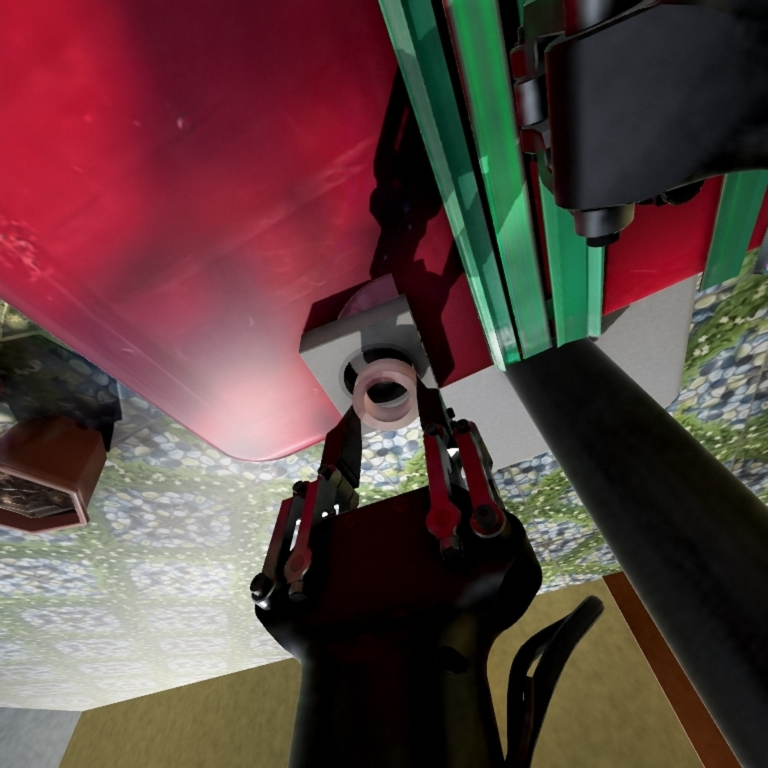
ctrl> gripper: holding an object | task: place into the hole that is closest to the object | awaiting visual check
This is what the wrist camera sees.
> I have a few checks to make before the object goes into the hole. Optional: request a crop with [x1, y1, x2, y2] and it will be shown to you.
[310, 310, 450, 450]
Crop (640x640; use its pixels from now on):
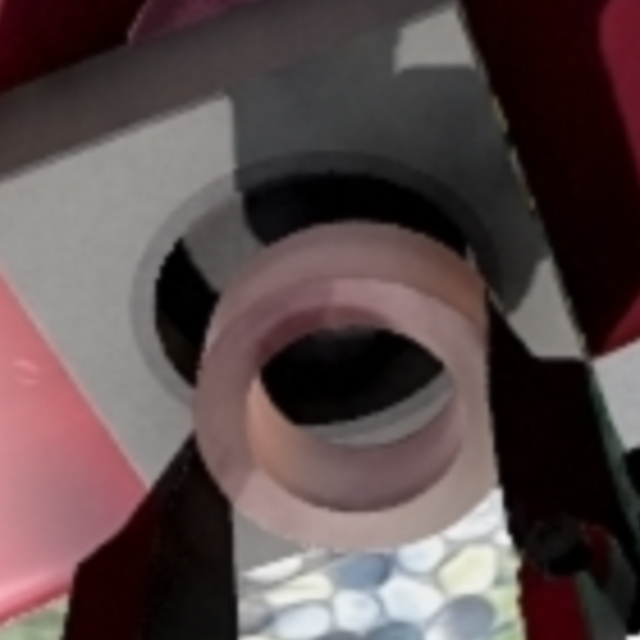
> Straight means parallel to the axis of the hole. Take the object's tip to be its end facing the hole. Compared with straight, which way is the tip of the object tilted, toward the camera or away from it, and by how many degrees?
Away from the camera, 13°
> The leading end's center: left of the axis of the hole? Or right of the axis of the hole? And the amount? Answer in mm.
4 mm right
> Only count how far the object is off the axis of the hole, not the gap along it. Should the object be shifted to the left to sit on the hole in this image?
Yes
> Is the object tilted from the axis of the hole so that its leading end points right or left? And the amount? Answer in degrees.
6 deg right
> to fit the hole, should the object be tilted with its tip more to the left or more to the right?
left
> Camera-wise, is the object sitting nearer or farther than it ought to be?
farther
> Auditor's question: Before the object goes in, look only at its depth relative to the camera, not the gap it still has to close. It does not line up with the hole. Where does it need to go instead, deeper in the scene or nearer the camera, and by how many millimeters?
Nearer the camera, 5 mm
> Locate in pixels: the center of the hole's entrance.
(317, 307)
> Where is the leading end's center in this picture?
(358, 359)
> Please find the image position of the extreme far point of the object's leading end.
(373, 485)
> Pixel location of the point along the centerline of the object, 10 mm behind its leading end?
(356, 396)
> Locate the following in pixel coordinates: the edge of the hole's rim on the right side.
(478, 282)
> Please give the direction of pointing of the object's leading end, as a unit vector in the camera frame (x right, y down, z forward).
[0.03, -0.48, 0.88]
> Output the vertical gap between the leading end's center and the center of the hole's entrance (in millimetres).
7
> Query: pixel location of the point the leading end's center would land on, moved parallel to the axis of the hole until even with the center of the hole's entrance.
(352, 327)
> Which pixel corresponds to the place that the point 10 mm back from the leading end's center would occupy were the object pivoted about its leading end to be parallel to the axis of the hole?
(366, 408)
